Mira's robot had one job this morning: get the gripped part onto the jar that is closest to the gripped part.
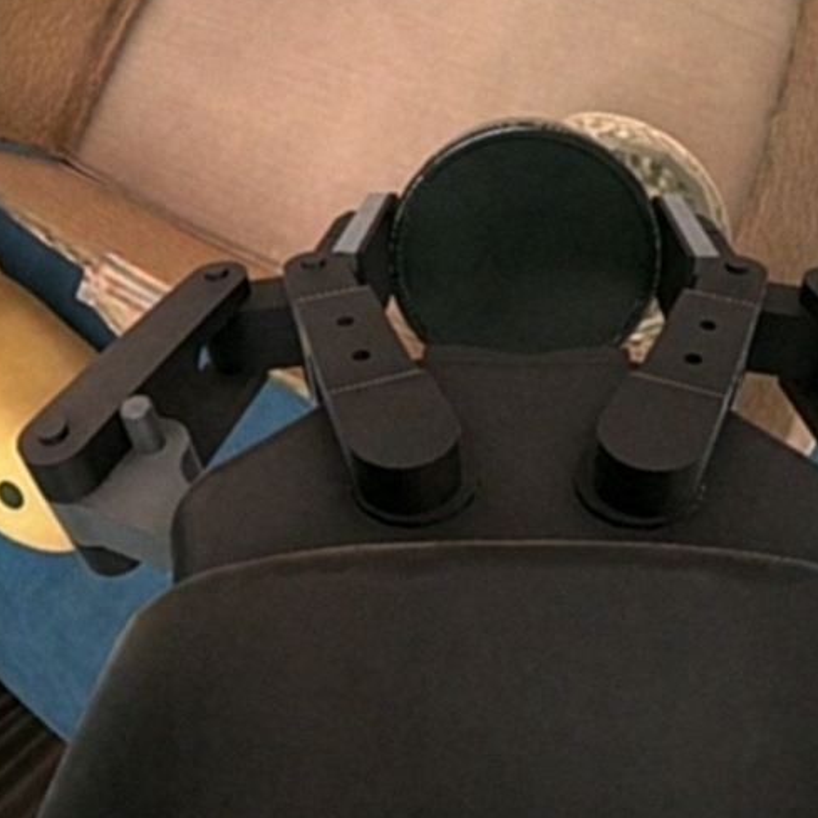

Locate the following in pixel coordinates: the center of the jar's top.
[625, 236]
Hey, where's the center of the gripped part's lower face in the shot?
[523, 244]
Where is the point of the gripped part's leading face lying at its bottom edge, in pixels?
[523, 357]
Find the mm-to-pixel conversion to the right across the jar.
3.4
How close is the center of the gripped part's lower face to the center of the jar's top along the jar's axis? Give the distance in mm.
Hard to tell when looking along the axis: about 16 to 35 mm. A side view would settle it.
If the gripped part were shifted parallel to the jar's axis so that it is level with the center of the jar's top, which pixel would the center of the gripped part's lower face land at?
[523, 246]
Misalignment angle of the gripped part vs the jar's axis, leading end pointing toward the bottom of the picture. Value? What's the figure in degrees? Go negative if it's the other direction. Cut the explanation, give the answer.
-19
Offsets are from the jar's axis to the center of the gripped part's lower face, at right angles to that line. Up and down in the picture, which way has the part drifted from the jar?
Down
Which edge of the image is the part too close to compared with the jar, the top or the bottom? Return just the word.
bottom
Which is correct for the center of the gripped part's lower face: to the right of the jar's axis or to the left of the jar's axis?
Left
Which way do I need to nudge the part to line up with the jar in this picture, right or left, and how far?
Right, 30 mm
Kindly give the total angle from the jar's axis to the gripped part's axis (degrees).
19
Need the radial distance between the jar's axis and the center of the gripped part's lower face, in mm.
30
